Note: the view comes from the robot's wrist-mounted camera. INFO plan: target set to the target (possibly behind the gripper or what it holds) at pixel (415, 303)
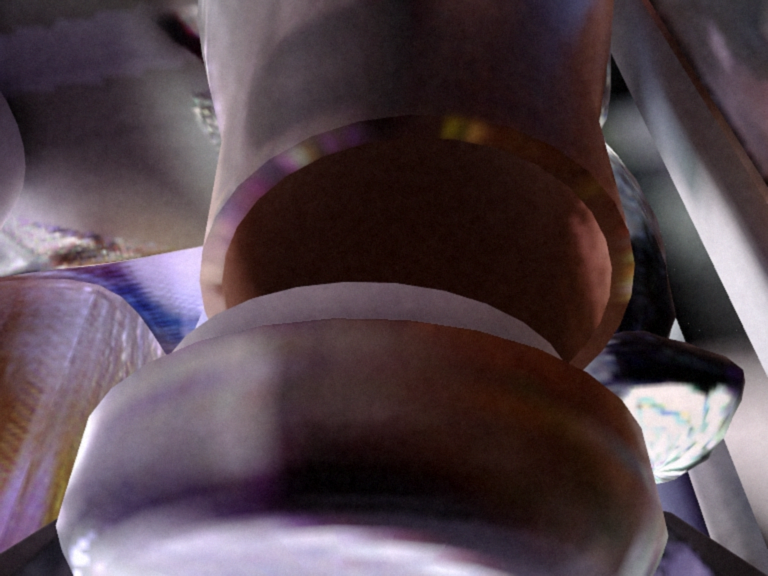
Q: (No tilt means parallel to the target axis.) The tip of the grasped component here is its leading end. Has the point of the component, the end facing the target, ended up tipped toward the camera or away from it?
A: Toward the camera
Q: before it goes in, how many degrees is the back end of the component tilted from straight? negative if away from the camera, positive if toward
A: -5°
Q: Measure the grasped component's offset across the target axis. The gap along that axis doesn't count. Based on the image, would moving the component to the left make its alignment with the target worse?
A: Yes
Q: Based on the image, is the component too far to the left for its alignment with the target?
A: Yes
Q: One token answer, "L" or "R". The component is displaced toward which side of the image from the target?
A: L
